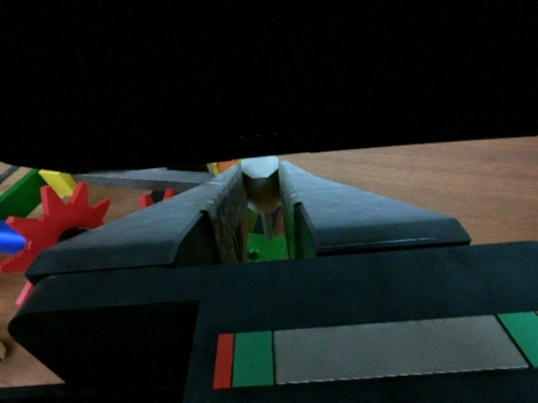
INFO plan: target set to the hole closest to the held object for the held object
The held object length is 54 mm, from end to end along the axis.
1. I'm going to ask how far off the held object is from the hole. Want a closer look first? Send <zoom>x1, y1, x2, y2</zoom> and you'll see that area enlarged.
<zoom>200, 180, 300, 280</zoom>
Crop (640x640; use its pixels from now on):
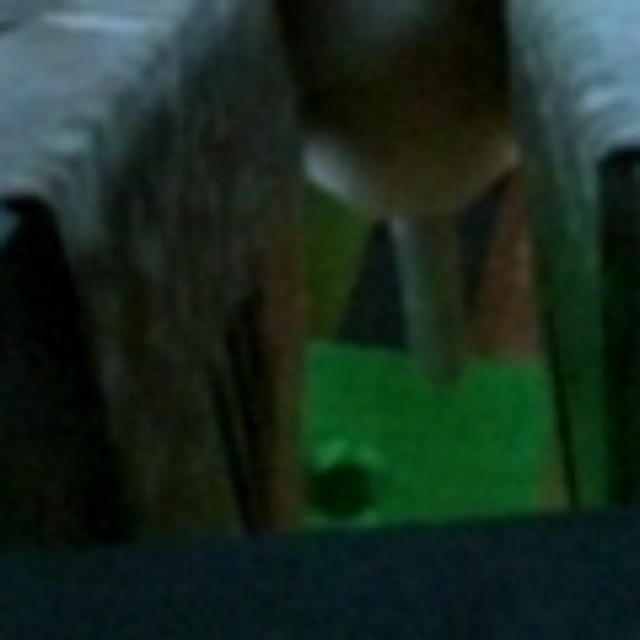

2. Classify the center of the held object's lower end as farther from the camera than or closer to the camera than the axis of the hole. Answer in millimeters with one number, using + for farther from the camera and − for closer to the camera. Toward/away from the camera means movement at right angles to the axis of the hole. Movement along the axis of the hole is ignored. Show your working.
Lower end at x=445, y=387, hole at x=339, y=482
Gap along the axis ≈ 4.5 mm
Pushed straight in, it lands at x=450, y=420
Its miss has a component of 36.2 px farther from the camera
Scale that way ≈ 9.96 px/mm
Offset = 36.2 / 9.96 = 3.6 mm
=> +3.6

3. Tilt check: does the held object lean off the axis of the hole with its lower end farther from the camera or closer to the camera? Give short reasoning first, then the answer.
If it were straight, the held object would be seen about 38° from end-on
It's seen about 32° from end-on
Its tail end leans 38 - 32 = 6° closer to the camera, so its lower end points farther from the camera
=> farther

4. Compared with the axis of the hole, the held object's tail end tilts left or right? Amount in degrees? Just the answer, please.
right, 1 degree
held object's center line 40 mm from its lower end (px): x=401, y=58
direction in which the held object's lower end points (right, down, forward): [0.07, 0.63, 0.77]
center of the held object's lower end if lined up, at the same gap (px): x=331, y=449
